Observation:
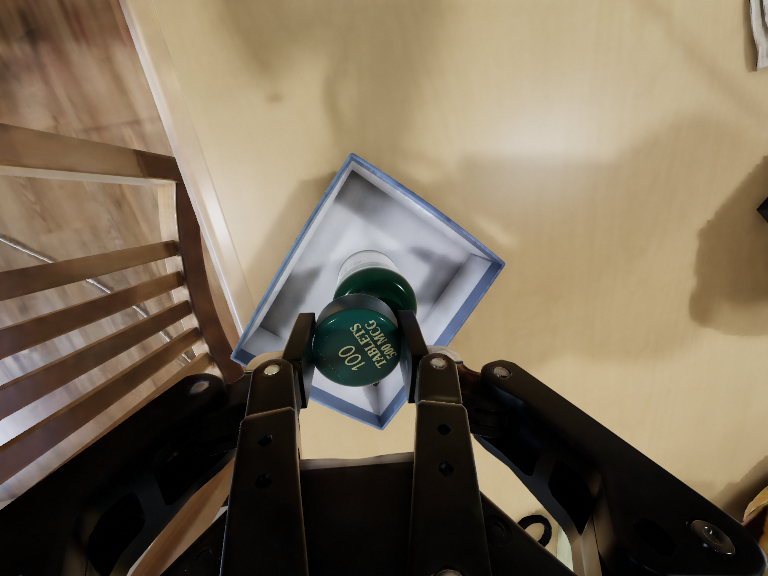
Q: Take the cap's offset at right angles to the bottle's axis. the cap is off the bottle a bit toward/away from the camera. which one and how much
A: toward, 2 mm
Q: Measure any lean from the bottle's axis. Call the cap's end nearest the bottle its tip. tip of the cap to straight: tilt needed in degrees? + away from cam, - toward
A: +6°
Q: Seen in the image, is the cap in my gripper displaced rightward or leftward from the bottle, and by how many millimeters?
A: Leftward, 11 mm
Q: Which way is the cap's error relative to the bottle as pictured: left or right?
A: Left
